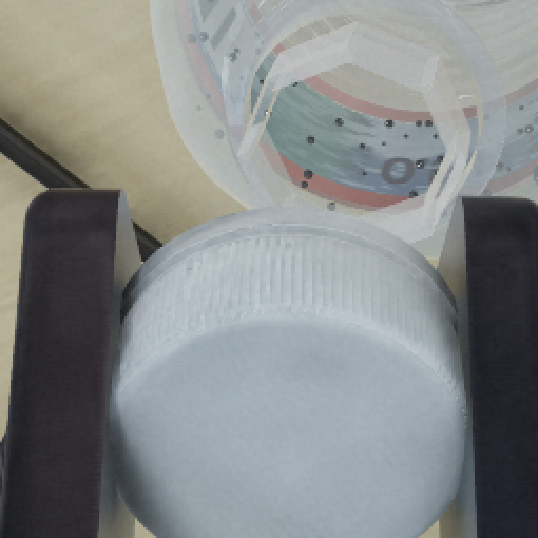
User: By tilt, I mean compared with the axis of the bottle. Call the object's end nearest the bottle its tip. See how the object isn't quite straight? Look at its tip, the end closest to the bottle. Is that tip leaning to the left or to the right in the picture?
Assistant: Left
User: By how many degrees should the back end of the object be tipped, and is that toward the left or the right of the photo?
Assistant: 11°, toward the left.
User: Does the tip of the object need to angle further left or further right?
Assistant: Further right
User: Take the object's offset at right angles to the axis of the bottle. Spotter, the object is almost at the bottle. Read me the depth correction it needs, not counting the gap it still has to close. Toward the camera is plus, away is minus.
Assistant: +2.4 mm
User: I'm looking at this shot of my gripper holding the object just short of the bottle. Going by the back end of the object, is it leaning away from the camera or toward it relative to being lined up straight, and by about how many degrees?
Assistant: Away from the camera, 4°
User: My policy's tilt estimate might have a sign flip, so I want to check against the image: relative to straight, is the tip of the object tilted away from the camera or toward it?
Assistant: The tip is tilted toward the camera.
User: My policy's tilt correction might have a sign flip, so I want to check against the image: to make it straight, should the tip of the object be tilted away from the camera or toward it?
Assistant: The tip should be tilted away from the camera.
